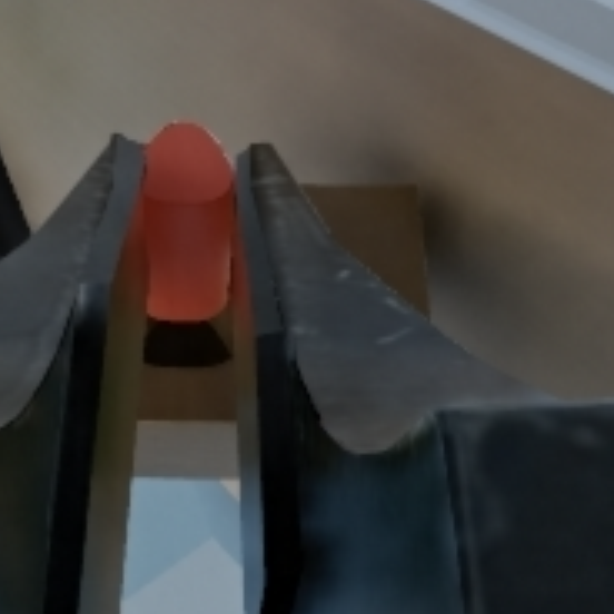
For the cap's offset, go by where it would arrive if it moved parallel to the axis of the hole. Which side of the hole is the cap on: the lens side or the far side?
the far side
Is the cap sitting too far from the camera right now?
Yes
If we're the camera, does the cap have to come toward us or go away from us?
toward us
